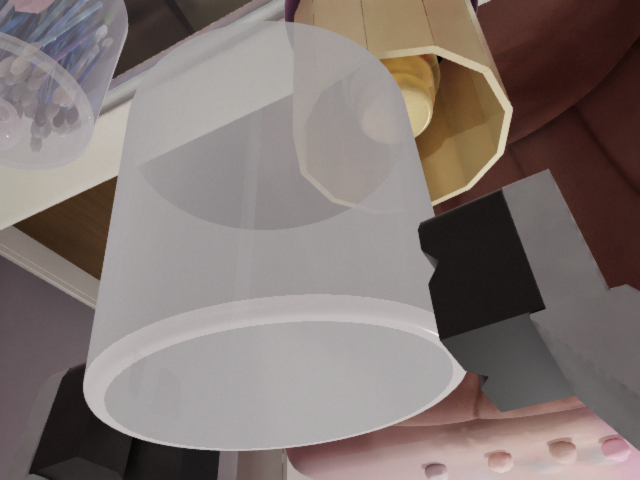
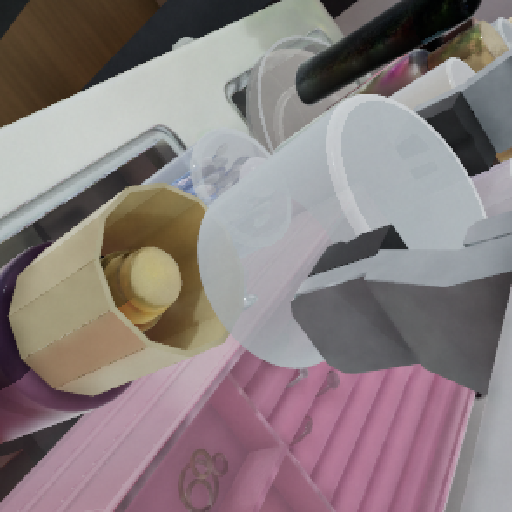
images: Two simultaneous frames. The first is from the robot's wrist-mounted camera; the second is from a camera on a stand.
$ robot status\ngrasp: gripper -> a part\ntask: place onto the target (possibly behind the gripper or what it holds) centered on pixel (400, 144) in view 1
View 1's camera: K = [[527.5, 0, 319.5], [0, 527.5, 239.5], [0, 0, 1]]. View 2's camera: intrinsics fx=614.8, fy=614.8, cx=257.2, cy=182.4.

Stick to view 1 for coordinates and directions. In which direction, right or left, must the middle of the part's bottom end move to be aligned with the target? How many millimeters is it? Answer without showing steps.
Right, 24.2 mm
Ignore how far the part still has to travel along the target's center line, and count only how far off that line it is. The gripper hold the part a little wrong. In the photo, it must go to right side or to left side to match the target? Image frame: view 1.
Right side
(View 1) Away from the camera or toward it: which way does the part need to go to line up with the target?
away
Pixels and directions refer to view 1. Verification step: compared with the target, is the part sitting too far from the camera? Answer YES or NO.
NO
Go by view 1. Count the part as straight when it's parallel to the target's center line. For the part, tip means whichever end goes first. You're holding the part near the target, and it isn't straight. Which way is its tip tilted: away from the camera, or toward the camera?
toward
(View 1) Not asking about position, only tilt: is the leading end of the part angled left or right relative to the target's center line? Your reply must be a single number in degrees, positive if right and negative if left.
-4
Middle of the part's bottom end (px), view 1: (271, 146)
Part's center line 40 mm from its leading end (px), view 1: (286, 356)
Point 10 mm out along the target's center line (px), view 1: (406, 179)
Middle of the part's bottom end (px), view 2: (278, 271)
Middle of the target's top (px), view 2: (176, 264)
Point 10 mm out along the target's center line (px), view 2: (202, 249)
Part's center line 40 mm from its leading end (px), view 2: (396, 204)
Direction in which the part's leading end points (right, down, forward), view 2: [-0.60, 0.45, 0.66]
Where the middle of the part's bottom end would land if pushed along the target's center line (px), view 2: (257, 281)
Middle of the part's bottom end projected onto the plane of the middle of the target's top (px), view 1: (273, 116)
